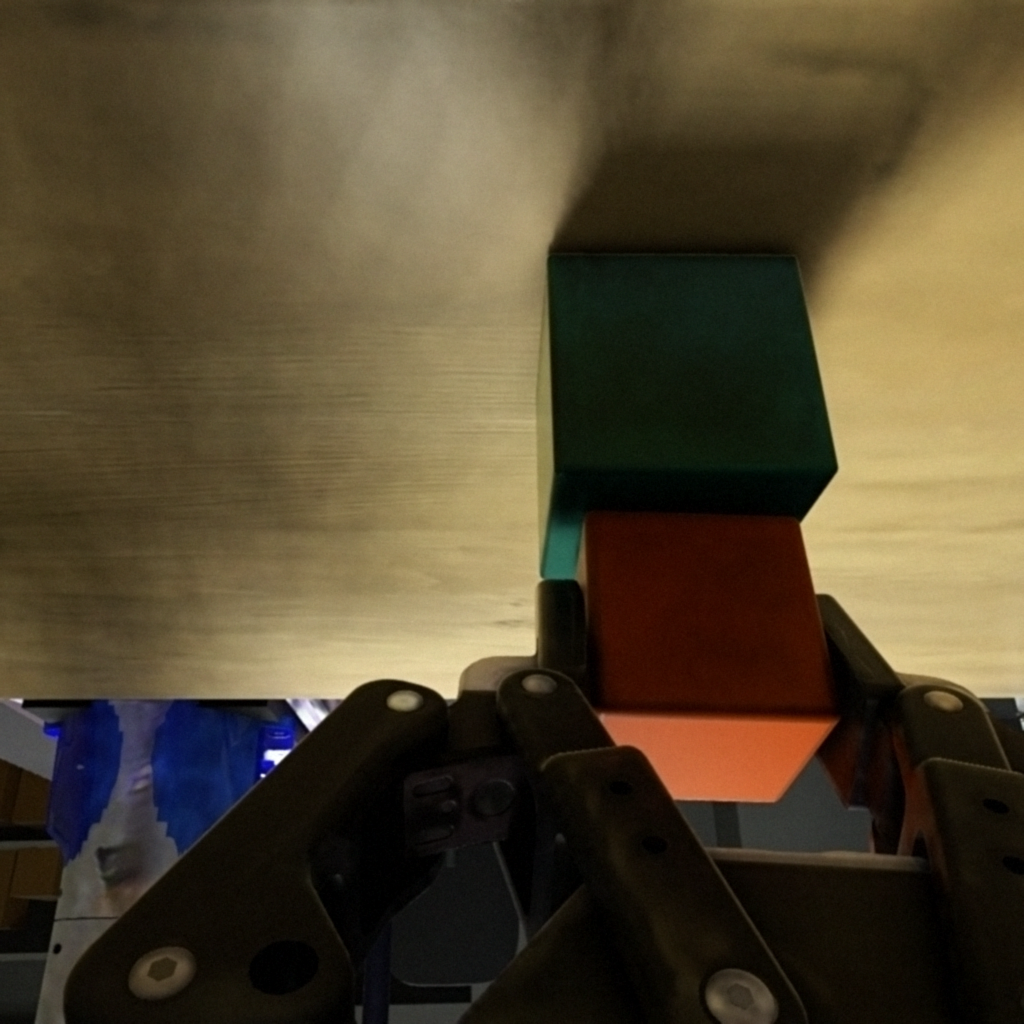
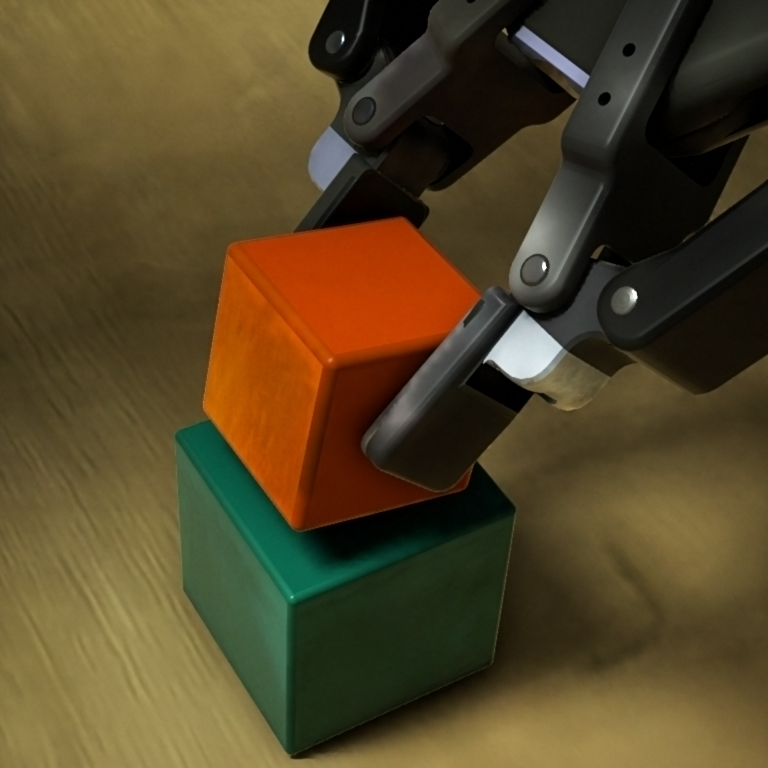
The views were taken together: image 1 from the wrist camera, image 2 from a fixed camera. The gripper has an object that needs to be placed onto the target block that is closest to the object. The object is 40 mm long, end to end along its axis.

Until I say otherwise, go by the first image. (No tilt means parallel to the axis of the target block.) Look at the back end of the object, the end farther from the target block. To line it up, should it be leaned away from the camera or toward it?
Away

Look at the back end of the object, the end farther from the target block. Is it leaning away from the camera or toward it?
Toward it

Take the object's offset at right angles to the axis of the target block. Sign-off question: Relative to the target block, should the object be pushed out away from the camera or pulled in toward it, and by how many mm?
In toward the camera, 2.8 mm

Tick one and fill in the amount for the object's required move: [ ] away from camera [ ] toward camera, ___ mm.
Toward camera, 2.8 mm

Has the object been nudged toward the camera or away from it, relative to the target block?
Away from it
